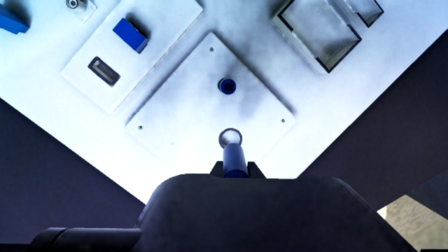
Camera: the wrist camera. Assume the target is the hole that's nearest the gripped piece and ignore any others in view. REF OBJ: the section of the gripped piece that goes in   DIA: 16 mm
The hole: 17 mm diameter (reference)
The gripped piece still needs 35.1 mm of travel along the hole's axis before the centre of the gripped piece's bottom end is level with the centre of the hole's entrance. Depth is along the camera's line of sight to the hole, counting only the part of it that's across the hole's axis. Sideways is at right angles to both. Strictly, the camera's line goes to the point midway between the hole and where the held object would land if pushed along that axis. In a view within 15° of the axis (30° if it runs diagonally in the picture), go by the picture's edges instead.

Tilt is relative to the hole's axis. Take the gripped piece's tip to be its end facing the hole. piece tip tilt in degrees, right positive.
7
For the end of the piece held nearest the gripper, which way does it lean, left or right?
left
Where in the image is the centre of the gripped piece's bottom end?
[233, 152]
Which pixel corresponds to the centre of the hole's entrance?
[230, 139]
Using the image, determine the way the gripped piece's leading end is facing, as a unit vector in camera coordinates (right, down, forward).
[0.00, -0.25, 0.97]
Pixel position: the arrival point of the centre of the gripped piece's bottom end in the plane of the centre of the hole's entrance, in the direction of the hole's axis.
[227, 140]
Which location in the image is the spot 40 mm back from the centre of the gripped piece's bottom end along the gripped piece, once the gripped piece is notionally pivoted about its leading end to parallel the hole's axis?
[242, 173]
